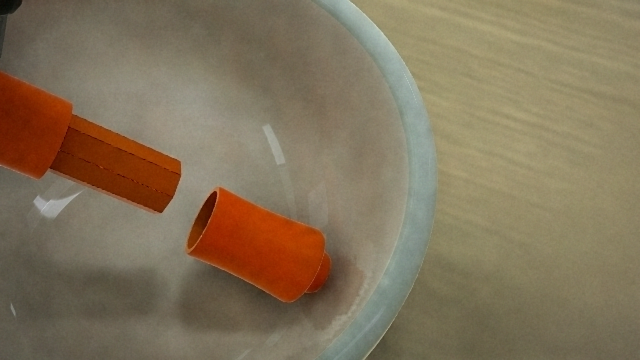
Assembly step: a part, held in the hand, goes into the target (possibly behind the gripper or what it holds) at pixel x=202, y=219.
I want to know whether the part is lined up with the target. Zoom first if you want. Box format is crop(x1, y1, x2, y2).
crop(0, 0, 310, 310)
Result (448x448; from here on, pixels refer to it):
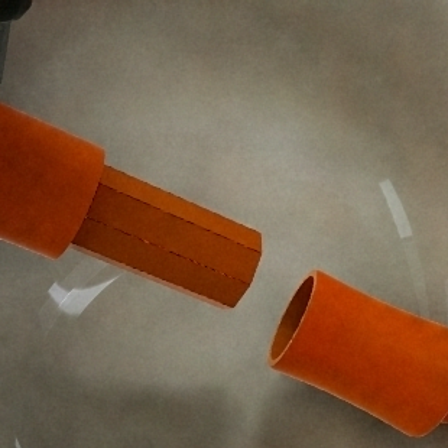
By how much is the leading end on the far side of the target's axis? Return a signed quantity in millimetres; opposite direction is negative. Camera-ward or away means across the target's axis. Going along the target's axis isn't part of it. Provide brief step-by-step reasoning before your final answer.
Leading end at (241,271), target at (292,317)
Gap along the axis ≈ 11.2 mm
Pushed straight in, it lands at (305,301)
Its miss has a component of 5.0 px closer to the camera
Scale that way ≈ 1.23 px/mm
Offset = 5.0 / 1.23 = 4.1 mm
Answer: -4.1
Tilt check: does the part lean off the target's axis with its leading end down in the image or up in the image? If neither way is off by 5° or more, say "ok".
ok
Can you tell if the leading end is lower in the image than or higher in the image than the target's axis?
Higher
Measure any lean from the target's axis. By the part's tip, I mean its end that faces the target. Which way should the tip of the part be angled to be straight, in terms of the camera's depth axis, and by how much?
Toward the camera, 11°
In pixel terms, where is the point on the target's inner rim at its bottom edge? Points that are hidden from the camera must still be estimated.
(271,360)
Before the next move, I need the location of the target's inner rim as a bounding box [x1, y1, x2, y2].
[271, 275, 313, 360]
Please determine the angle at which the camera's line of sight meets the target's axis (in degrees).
79°
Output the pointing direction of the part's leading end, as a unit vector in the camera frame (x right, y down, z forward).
[0.80, 0.37, 0.46]
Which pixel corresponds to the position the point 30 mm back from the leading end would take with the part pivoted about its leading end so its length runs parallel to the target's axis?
(58,185)
